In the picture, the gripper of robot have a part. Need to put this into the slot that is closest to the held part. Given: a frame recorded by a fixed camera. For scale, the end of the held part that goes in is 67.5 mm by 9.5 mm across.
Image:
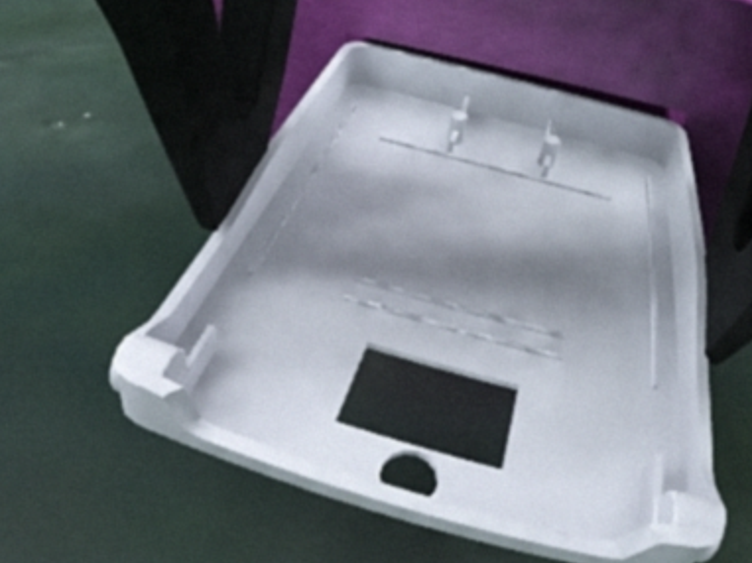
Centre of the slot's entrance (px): (511, 93)
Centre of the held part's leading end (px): (512, 99)
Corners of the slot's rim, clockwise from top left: (345, 32), (688, 113), (671, 155), (341, 77)
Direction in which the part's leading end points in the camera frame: [0.32, -0.50, 0.81]
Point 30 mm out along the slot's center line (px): (488, 189)
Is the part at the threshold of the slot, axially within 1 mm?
Yes
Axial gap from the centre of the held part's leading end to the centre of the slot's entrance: 0.9 mm
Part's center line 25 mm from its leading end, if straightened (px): (493, 178)
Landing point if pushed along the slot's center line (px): (512, 97)
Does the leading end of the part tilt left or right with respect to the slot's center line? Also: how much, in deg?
0 degrees
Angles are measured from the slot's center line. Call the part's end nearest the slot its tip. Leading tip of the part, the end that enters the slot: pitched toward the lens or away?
Away
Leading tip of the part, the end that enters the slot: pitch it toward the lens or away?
Toward the lens
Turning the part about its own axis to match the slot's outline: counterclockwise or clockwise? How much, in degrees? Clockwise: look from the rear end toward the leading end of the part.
1 degree counterclockwise
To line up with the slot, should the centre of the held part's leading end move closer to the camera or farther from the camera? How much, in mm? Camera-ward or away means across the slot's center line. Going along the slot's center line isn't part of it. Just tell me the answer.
0.8 mm closer
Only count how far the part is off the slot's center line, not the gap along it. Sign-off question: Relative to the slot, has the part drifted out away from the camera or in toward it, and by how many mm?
Out away from the camera, 0.8 mm
